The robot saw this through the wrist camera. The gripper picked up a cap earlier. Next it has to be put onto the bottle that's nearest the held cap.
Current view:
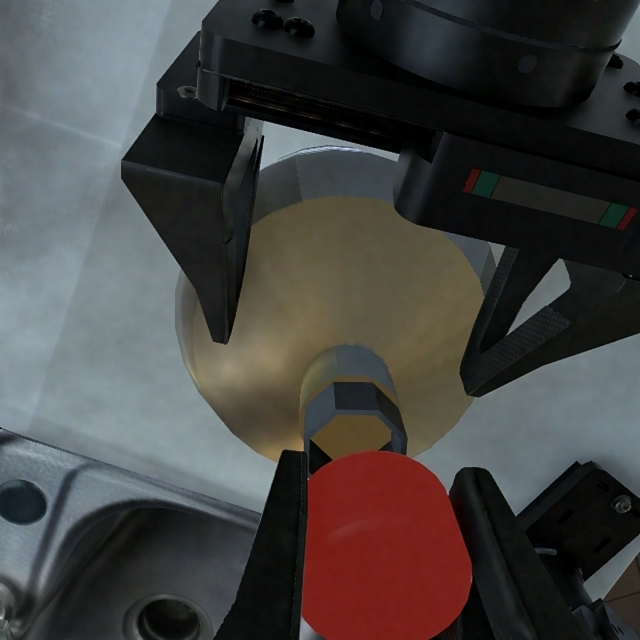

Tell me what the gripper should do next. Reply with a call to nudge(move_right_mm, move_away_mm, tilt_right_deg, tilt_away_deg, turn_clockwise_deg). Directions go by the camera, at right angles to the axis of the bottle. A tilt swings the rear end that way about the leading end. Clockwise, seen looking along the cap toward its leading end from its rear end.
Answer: nudge(-1.8, -0.1, 0, -4, 0)
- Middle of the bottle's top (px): (355, 456)
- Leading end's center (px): (370, 511)
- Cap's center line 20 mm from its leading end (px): (382, 591)
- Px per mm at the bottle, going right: 4.2
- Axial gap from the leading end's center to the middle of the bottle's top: 21 mm
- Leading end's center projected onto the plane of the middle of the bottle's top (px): (362, 456)
